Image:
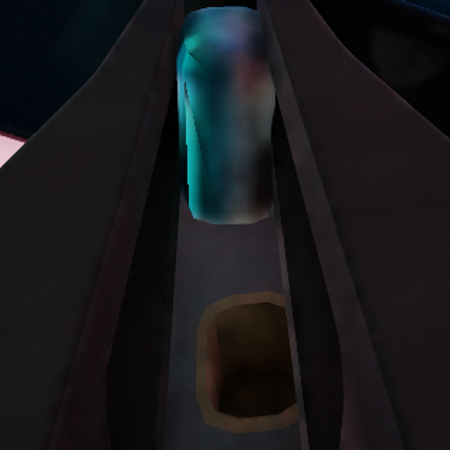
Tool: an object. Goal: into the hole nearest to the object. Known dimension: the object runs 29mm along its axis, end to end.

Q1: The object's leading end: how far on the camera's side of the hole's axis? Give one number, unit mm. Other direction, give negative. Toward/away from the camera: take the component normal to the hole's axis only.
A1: 0
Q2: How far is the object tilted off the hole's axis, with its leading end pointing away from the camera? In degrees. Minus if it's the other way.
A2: -6.8
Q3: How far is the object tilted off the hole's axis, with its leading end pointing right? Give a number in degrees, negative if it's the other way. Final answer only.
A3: -6.4
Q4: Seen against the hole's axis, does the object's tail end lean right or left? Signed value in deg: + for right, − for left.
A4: 6.4
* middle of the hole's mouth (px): (252, 355)
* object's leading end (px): (229, 196)
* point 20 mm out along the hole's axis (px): (237, 258)
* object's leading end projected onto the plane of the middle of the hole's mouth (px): (253, 356)
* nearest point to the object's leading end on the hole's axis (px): (228, 196)
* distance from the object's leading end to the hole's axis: 0 mm
